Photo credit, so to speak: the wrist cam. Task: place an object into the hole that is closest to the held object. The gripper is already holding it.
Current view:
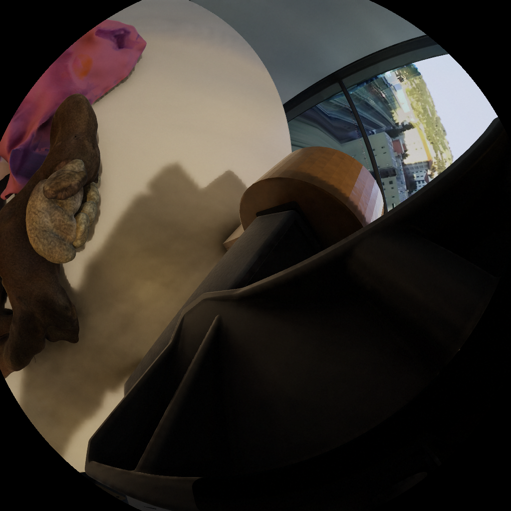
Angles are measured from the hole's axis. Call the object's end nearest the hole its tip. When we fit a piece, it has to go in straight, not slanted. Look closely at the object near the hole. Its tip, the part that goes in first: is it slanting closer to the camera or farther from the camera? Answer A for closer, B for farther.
A

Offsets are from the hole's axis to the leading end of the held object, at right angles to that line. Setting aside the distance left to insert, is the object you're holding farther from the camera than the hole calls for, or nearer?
Nearer

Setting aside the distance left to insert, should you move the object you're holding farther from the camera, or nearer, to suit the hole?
Farther

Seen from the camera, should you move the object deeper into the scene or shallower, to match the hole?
Deeper
